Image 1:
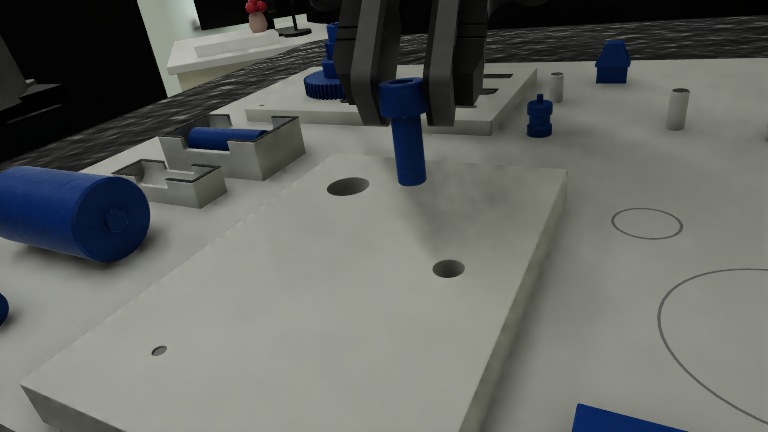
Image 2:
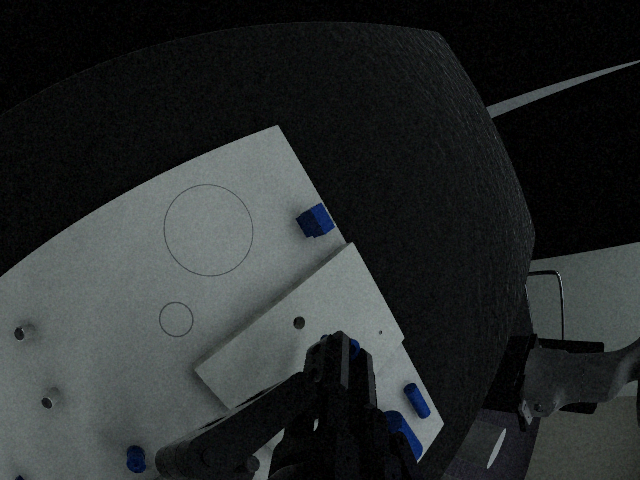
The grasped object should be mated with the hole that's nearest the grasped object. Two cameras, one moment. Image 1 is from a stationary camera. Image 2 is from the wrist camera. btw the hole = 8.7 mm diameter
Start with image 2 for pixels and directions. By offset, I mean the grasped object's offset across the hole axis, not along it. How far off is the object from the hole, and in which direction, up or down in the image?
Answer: 7.9 mm down

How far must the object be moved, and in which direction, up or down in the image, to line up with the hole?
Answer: 7.9 mm up

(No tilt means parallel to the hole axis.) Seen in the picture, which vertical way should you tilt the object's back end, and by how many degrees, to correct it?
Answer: Up, 5°

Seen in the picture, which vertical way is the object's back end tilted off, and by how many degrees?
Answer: Down, 5°

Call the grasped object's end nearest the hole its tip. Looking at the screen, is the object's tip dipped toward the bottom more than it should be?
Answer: No

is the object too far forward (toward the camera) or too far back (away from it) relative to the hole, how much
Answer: too far back, 5.9 mm

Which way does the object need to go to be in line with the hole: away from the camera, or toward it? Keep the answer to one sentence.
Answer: It needs to go toward the camera.
